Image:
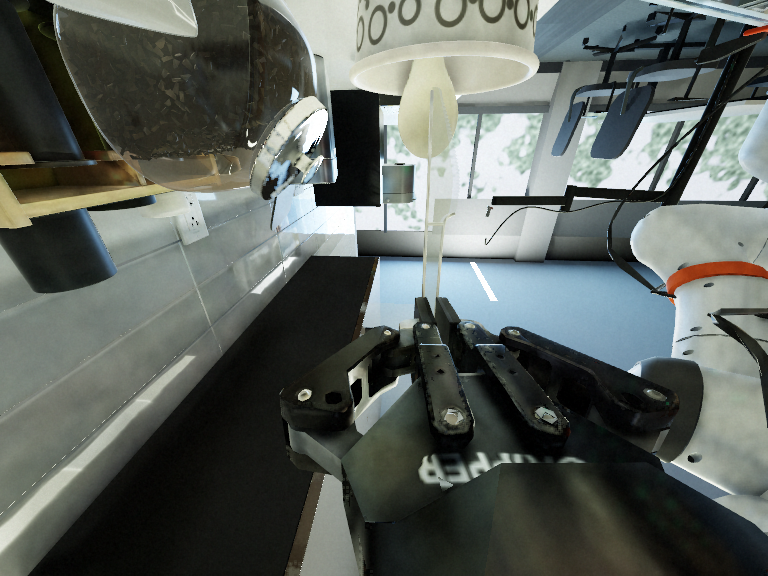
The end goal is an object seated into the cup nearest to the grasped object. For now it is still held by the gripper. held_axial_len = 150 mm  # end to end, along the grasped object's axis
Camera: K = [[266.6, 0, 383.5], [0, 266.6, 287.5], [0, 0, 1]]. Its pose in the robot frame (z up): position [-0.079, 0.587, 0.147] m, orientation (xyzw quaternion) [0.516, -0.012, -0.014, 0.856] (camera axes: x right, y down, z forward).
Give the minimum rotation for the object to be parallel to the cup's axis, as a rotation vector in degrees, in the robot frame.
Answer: [13, 1, 0]
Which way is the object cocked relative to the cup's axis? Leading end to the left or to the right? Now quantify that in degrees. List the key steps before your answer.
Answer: Leading end at [437, 87]
50 mm back along its center line: [431, 189]
If it were straight, that would be at [429, 189]
The difference has a component of 1.4 px to the right
At about 1.73 px/mm, that's 1.4 / 1.73 = 0.8 mm
Its rear end leans asin(0.8 / 50) = 1° that way, so its leading end points to the left
Answer: 1° left
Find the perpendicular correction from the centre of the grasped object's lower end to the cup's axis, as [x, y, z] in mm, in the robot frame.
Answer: [-0.5, 4.8, 0.0]
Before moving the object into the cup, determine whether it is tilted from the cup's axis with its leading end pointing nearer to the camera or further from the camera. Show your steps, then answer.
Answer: If it were straight, the object would be seen about 81° from end-on
It's seen about 68° from end-on
Its rear end leans 81 - 68 = 13° nearer to the camera, so its leading end points further from the camera
Answer: Further
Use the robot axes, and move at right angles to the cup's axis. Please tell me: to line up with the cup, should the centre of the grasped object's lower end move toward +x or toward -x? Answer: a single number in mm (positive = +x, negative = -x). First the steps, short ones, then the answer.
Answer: Move to the right ≈ 0.1 mm, along [0.99, 0.12, 0.00]
Move further from the camera ≈ -4.8 mm, along [0.12, -0.99, 0.00]
x: 0.1 × 0.99 + -4.8 × 0.12 = -0.5 mm
Answer: -0.5
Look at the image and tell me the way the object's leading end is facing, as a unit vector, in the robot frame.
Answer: [0.01, -0.22, -0.98]
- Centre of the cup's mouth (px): [437, 81]
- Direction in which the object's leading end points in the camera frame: [0.01, -0.96, -0.26]
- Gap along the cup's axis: 1.5 mm
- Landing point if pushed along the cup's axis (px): [437, 83]
